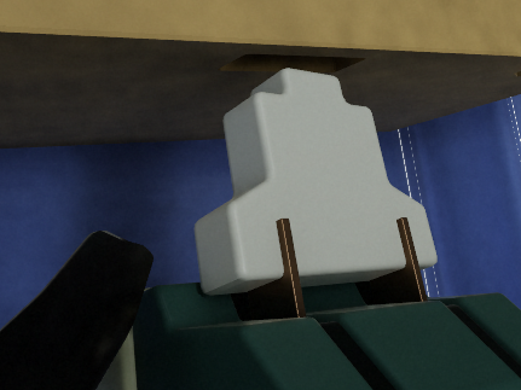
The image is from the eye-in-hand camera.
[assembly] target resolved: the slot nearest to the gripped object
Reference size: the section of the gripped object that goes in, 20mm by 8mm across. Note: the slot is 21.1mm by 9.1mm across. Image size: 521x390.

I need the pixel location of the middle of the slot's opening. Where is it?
(293, 64)
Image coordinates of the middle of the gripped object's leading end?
(294, 82)
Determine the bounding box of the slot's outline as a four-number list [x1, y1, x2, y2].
[215, 53, 368, 72]
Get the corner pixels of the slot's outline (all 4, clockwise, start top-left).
(215, 70), (246, 53), (368, 58), (333, 72)
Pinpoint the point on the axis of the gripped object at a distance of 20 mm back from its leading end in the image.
(322, 229)
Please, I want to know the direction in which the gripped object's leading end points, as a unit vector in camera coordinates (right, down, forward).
[-0.20, -0.88, 0.43]
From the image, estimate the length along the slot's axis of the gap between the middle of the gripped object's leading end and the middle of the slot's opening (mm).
5 mm
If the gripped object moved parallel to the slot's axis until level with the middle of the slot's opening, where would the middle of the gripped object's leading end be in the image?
(290, 50)
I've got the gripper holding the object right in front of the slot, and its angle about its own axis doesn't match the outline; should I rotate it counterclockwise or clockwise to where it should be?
Rotate it 8° counterclockwise.
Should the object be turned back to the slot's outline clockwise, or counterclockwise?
counterclockwise
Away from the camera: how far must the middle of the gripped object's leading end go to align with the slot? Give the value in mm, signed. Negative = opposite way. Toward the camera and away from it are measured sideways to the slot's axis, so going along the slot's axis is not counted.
9
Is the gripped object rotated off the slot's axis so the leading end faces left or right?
left
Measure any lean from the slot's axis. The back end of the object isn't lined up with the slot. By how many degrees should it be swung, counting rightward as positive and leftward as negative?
-4°
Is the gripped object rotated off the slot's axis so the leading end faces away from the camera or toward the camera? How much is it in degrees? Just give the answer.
away, 12°
